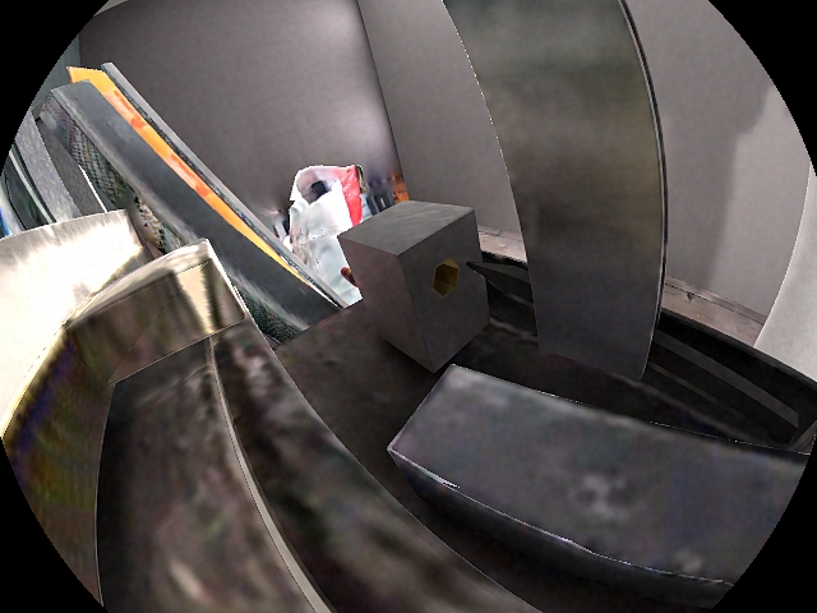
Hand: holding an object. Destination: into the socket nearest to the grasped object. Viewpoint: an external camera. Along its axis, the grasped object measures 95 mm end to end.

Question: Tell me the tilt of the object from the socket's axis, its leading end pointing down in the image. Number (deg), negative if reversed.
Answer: -3.6

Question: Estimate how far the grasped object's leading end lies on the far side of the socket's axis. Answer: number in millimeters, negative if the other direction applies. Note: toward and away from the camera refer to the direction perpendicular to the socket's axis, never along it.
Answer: 2.4

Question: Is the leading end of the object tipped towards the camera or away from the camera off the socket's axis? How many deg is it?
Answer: Towards, 5.8°

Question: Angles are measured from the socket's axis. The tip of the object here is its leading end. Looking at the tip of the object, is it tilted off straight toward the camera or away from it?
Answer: Toward
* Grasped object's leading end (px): [466, 263]
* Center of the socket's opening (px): [446, 277]
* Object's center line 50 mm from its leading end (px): [647, 344]
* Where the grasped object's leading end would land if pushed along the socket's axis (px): [457, 260]
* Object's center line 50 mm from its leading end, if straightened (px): [654, 330]
